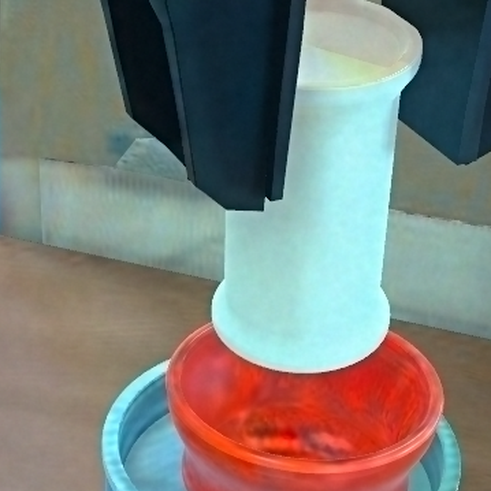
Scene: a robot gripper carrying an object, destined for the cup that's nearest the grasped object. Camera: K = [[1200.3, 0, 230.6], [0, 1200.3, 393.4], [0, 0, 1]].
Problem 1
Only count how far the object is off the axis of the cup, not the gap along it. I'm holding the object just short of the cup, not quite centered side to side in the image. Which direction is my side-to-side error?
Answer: Leftward.
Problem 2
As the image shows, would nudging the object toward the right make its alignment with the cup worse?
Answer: No
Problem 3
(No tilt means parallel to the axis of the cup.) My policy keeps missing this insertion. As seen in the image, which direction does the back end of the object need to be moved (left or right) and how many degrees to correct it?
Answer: Right, 2 degrees
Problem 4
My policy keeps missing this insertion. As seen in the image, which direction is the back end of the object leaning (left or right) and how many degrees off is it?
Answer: Left, 2 degrees
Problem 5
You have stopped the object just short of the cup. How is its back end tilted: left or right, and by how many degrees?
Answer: Left, 2°
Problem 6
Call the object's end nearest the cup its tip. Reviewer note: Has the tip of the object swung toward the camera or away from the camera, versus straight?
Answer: The tip has swung 6° away from the camera.
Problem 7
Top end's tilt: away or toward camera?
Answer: toward
